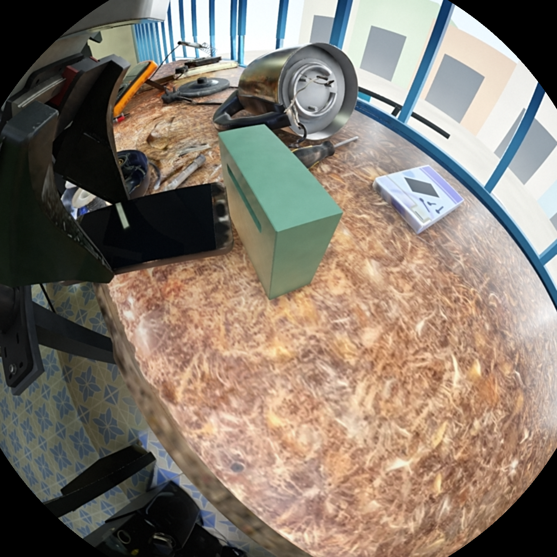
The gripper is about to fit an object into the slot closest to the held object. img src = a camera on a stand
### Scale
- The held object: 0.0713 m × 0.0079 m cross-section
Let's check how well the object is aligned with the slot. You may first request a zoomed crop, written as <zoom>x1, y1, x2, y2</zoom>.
<zoom>100, 80, 350, 330</zoom>
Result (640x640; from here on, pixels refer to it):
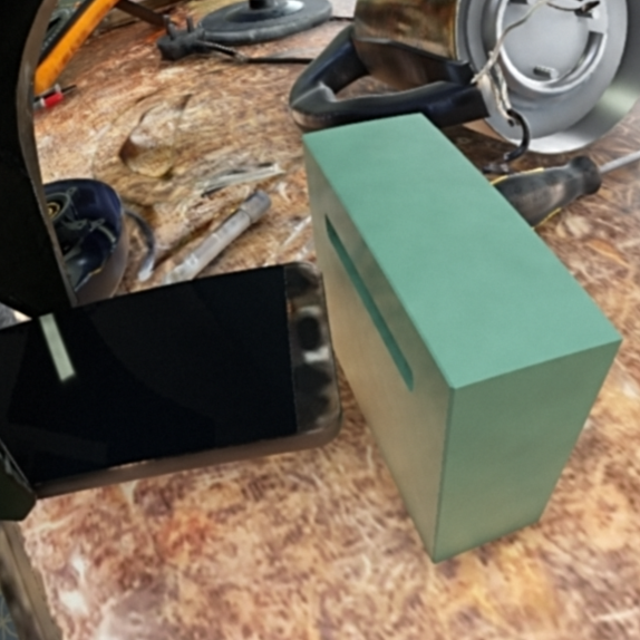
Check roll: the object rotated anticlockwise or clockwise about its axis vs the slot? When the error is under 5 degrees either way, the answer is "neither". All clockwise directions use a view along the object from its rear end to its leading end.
neither
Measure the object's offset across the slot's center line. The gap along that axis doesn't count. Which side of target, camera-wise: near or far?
Far.
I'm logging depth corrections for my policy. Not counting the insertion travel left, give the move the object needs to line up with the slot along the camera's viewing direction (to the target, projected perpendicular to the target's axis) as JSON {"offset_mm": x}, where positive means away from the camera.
{"offset_mm": -10.6}
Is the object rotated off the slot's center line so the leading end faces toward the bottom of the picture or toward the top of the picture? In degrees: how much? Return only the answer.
9 degrees down
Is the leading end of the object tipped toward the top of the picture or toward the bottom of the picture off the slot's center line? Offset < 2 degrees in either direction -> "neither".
Down
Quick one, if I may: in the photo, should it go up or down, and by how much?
Up, 10.6 mm
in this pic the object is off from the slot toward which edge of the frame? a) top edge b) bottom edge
b
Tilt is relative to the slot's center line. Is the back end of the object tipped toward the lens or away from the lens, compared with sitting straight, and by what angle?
Away from the lens, 7°
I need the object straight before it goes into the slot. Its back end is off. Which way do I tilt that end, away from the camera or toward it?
Toward the camera.
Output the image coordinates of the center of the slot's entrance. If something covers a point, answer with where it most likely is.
(362, 291)
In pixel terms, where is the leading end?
(331, 339)
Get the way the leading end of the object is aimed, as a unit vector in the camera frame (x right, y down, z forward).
[0.97, -0.16, 0.20]
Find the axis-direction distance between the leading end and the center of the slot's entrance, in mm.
10.5
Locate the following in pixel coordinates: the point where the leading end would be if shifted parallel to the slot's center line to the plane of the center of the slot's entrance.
(365, 329)
